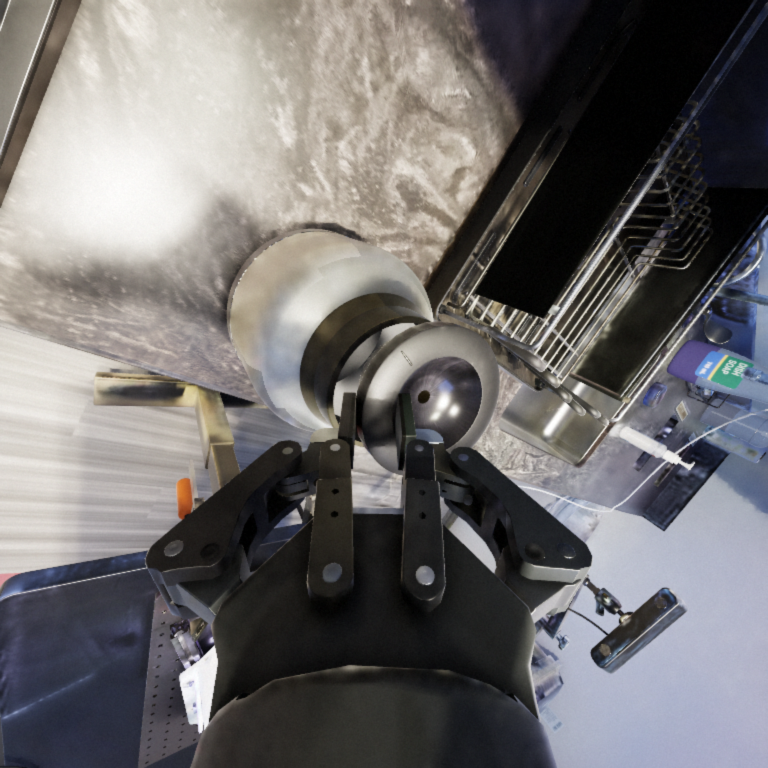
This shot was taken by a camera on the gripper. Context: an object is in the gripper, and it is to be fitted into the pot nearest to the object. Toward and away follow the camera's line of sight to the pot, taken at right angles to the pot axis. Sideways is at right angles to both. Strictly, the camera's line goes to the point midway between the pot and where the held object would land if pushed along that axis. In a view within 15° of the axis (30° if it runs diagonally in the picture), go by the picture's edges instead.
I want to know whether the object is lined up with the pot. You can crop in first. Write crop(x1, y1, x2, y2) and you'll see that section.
crop(220, 240, 480, 500)
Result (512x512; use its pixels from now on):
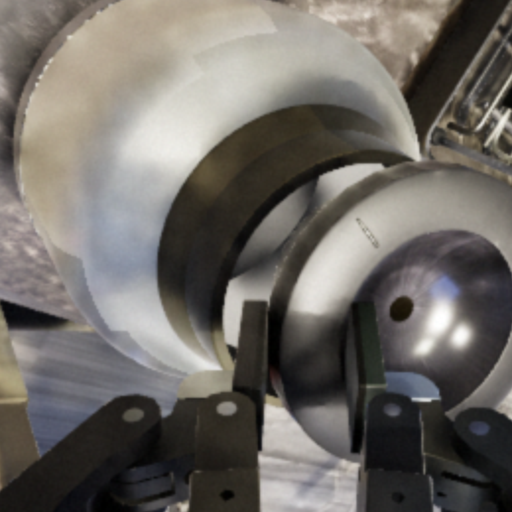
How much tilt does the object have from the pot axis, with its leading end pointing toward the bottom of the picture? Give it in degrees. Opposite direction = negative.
3
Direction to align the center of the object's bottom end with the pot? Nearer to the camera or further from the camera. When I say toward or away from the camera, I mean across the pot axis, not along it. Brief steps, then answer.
Leading end at (361, 281), pot at (346, 290)
Gap along the axis ≈ 7.7 mm
Pushed straight in, it lands at (348, 271)
Its miss has a component of 11.0 px nearer to the camera
Scale that way ≈ 2.1 px/mm
Offset = 11.0 / 2.1 = 5.2 mm
=> further
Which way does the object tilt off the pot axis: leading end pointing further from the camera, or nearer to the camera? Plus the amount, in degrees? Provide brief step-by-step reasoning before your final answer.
If it were straight, the object would be seen about 45° from end-on
It's seen about 36° from end-on
Its tail end leans 45 - 36 = 9° nearer to the camera, so its leading end points further from the camera
=> 9 degrees further
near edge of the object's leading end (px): (295, 226)
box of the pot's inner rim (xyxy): [223, 163, 450, 401]
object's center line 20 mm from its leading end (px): (392, 302)
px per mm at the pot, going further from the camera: 2.1
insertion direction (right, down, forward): [-0.50, -0.45, 0.74]
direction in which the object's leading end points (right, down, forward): [-0.44, -0.33, 0.84]
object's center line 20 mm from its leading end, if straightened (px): (395, 309)
